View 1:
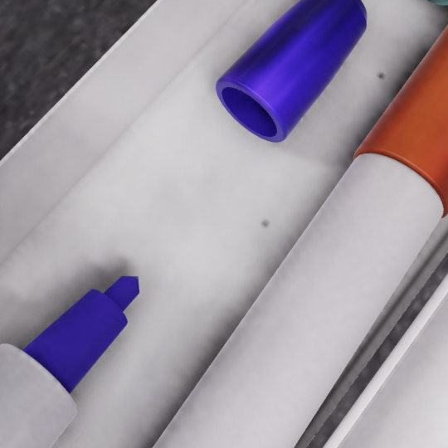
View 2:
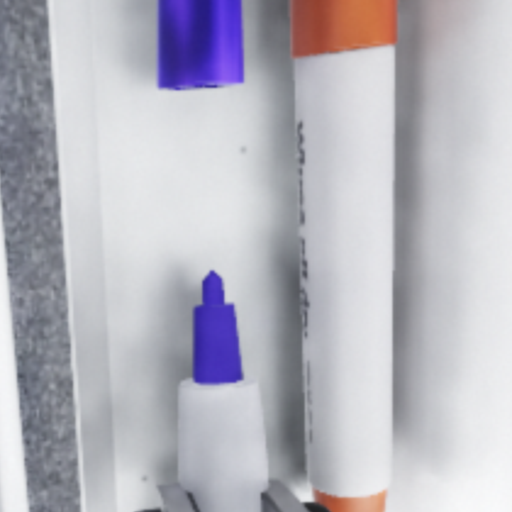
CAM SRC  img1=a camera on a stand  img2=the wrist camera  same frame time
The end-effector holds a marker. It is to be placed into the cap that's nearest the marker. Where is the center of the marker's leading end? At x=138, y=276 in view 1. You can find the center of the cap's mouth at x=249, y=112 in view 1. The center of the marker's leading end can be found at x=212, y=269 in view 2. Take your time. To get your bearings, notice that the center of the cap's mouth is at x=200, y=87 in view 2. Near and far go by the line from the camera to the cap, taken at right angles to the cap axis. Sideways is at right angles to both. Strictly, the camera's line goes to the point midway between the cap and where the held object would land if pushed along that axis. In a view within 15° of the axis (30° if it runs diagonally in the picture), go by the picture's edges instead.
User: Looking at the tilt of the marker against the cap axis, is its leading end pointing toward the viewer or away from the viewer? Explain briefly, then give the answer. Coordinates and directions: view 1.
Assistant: If it were straight, the marker would be seen about 79° from end-on
It's seen about 71° from end-on
Its rear end leans 79 - 71 = 8° toward the viewer, so its leading end points away from the viewer
Answer: Away

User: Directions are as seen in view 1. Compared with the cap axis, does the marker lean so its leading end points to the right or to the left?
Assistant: Right

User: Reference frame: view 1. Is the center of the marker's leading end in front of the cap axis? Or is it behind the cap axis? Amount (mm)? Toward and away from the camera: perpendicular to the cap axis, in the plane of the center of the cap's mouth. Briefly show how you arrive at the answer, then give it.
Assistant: View 1: leading end at x=138, y=276, cap at x=249, y=112
View 2: leading end at x=212, y=269, cap at x=200, y=87
Let g be the gap along the axis, d the offset away from view 1's camera, and s the offset to the right in view 1
s ≈ 3.9 mm
In view 1 it looks 31.6 mm out along the axis: 0.93 g + 0.37 d = 31.6
In view 2 it looks 1.8 mm across the axis (right is positive): -0.62 d + 0.78 s = 1.8
Solving: g = 33.2 mm, d = 2.0 mm
Answer: Behind, 2.0 mm

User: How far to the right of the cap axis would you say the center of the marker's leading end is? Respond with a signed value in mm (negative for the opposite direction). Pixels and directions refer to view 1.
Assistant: 3.9
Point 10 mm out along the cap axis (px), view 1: x=212, y=154
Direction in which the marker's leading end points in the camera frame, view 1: [0.58, -0.65, 0.50]
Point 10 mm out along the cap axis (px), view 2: x=200, y=146
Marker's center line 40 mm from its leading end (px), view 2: x=222, y=467
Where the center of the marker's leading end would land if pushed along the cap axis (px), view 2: x=210, y=87
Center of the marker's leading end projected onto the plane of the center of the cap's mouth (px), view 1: x=263, y=130

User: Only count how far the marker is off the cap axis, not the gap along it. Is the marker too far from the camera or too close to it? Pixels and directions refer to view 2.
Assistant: Too far from the camera, by 4.0 mm.

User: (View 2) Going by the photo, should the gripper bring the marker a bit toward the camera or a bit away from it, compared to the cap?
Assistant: A bit toward the camera, 4.0 mm.
